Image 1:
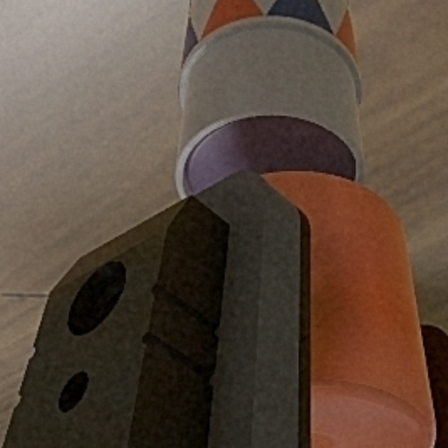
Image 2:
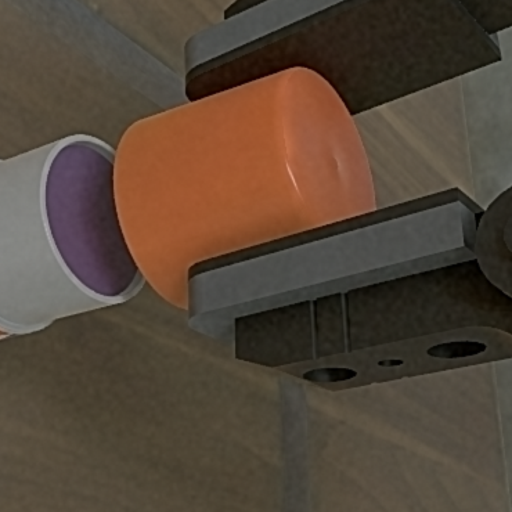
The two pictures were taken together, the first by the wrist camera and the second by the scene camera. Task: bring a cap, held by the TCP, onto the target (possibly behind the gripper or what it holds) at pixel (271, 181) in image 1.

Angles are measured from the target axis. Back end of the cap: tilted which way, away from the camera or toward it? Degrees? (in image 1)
Toward the camera, 2°
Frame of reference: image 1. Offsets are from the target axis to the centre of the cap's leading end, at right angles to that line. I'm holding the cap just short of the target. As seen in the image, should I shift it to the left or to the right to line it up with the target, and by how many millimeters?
To the left, 2.5 mm
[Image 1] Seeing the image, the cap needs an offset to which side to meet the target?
The left
